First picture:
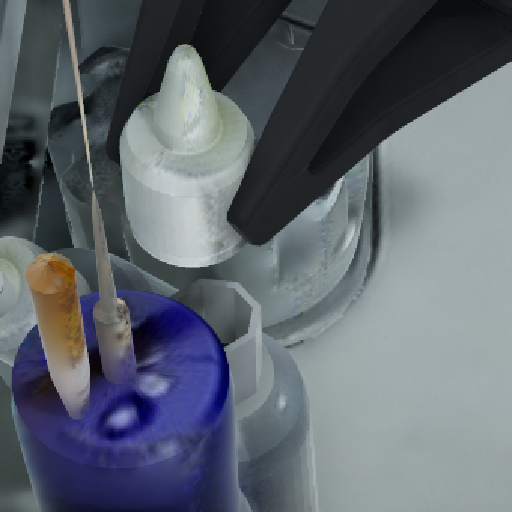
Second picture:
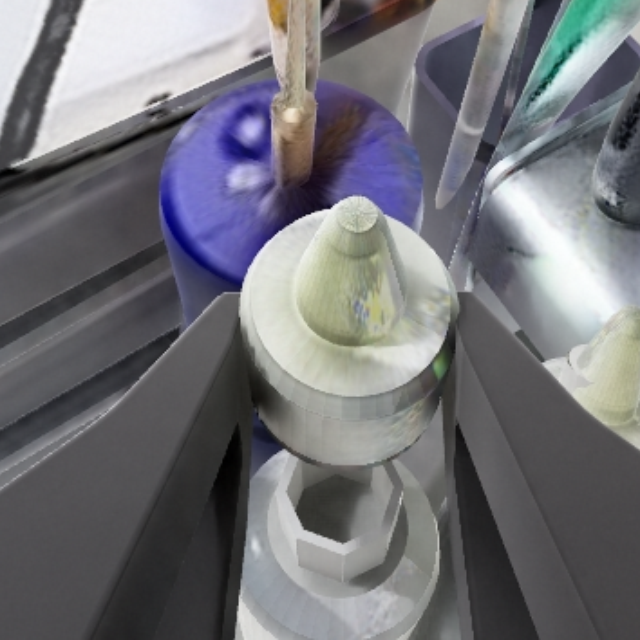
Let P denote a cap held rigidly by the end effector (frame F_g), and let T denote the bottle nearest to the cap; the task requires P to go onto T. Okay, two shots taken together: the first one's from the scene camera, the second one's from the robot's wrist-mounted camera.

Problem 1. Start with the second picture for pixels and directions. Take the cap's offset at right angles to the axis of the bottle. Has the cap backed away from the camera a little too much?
Yes
